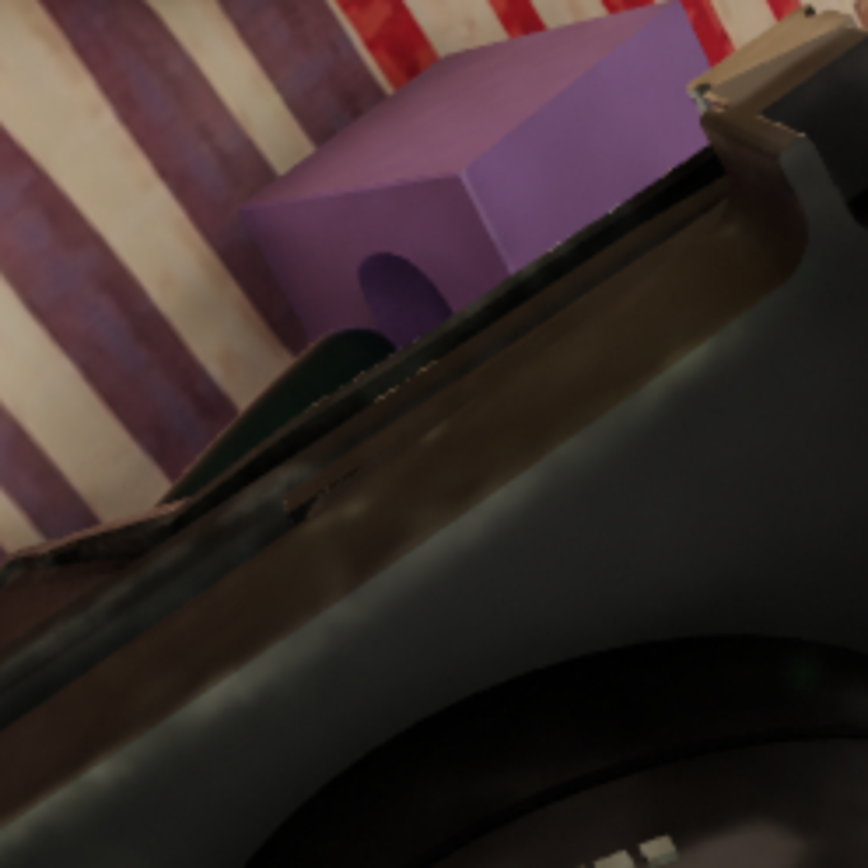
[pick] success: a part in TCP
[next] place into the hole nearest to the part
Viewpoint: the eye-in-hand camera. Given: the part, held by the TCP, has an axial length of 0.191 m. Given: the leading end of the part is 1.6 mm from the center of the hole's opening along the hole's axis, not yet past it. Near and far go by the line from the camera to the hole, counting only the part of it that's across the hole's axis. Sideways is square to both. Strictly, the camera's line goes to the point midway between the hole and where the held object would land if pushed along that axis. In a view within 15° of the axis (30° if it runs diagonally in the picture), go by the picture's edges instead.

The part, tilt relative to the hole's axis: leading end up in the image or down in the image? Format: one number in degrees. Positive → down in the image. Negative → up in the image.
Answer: -5

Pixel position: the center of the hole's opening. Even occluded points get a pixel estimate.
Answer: [416, 321]

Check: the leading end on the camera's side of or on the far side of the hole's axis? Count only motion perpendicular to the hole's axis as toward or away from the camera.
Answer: far side

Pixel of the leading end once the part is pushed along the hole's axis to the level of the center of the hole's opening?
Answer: [397, 339]

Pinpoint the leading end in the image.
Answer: [389, 346]
